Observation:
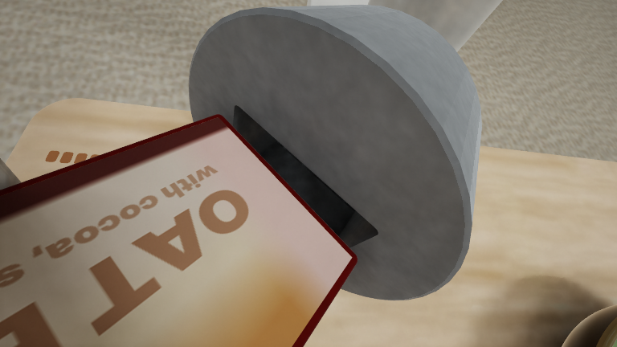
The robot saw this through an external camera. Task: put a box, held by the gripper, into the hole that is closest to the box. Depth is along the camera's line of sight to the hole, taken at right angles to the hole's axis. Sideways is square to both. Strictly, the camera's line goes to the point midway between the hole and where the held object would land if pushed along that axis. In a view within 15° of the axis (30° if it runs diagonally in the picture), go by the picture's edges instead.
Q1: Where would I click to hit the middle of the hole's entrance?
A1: (285, 195)
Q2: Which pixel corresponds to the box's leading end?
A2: (271, 206)
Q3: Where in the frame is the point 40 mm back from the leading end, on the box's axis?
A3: (154, 299)
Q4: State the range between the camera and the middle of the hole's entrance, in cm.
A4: 8.2 cm
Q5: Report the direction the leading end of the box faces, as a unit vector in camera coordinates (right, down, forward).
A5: [0.63, -0.49, 0.60]
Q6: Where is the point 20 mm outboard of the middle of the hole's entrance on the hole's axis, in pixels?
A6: (247, 230)
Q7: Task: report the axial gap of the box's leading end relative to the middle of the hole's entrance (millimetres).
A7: 8.5 mm
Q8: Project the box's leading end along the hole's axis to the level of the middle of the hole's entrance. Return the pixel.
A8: (286, 192)
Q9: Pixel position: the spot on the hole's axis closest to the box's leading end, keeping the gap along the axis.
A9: (271, 208)
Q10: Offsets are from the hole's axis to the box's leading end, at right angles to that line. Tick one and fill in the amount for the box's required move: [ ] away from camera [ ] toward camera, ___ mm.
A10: Away from camera, 2.0 mm
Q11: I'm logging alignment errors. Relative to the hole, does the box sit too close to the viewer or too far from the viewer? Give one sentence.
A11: It sits too close to the viewer.
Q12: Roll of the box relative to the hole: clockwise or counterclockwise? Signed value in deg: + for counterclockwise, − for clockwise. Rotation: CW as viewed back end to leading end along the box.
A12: 0
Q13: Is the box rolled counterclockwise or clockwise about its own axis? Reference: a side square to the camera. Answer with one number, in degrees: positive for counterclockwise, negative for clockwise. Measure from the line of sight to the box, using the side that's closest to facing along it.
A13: +11
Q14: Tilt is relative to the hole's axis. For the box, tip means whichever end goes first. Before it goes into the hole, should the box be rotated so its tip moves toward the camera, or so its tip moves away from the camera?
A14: It should be rotated so its tip moves away from the camera.
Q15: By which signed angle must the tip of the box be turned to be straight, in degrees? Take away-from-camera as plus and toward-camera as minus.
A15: +2°
